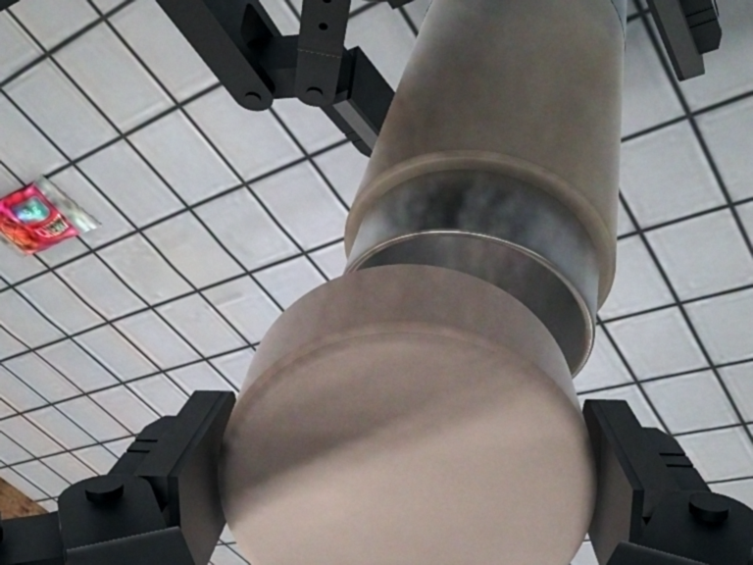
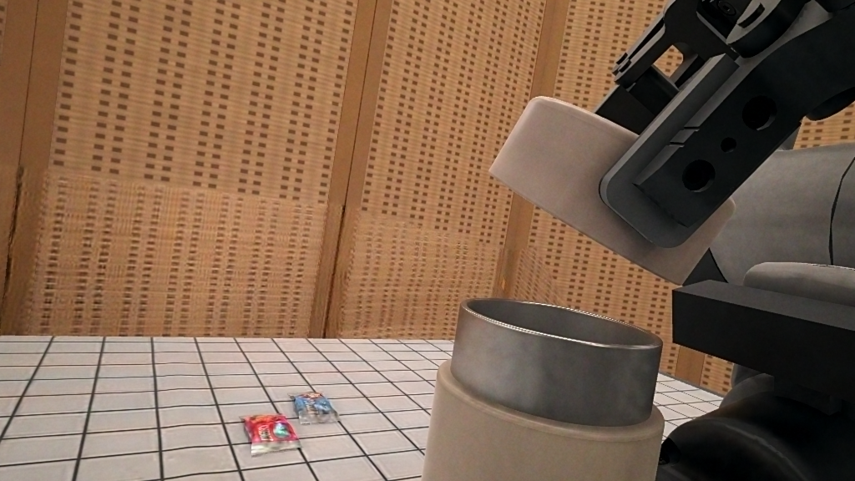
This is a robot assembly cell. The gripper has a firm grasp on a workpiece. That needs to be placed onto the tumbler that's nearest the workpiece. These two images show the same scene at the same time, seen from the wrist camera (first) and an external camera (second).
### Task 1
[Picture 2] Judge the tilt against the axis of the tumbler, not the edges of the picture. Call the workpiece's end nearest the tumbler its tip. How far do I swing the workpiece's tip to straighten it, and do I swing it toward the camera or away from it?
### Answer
4.5°, toward the camera

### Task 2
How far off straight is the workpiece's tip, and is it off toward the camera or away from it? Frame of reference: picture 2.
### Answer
4.5°, away from the camera

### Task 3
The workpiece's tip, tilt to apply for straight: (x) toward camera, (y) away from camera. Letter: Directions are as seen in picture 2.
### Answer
x

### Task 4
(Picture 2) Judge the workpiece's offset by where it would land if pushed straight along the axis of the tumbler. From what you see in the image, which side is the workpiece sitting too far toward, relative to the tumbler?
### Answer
The right

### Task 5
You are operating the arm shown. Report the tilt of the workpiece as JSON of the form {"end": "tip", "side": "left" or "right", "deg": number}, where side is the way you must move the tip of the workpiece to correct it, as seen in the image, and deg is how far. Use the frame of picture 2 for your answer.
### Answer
{"end": "tip", "side": "right", "deg": 23.1}

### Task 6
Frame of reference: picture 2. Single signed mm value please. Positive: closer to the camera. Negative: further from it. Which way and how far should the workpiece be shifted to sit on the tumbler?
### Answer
7
